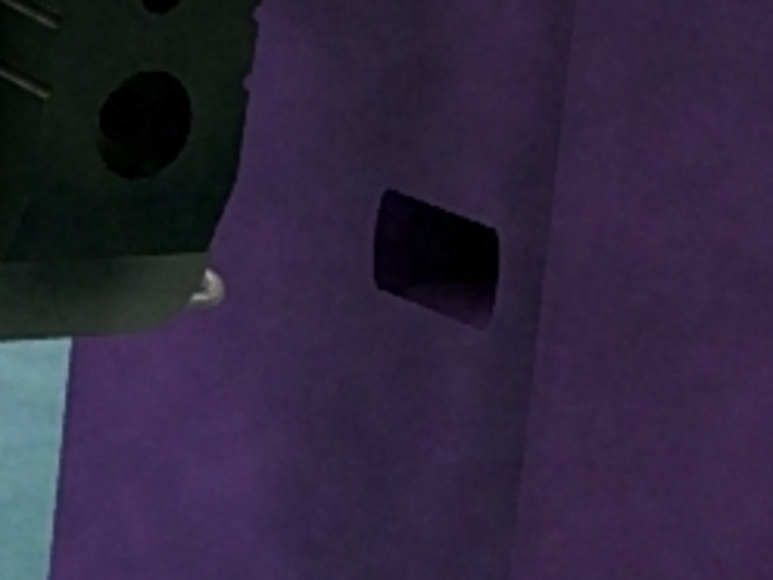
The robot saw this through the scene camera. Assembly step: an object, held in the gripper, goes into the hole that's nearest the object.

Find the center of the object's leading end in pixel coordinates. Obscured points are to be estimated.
(214, 278)
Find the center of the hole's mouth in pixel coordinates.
(435, 258)
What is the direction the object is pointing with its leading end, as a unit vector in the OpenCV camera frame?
[0.84, -0.07, 0.54]
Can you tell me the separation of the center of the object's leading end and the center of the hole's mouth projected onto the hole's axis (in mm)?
16.2 mm
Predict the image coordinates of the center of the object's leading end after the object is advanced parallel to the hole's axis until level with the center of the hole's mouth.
(428, 267)
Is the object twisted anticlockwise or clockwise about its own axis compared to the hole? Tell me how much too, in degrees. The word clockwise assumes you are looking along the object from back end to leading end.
Clockwise, 8°
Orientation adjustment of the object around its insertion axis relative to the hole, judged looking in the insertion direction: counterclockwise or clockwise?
counterclockwise
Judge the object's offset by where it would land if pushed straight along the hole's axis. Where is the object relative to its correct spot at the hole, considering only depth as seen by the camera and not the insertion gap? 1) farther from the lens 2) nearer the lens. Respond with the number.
1
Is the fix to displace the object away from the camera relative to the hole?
No
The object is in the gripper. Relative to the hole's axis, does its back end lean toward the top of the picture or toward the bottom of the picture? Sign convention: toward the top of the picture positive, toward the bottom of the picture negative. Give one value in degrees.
0
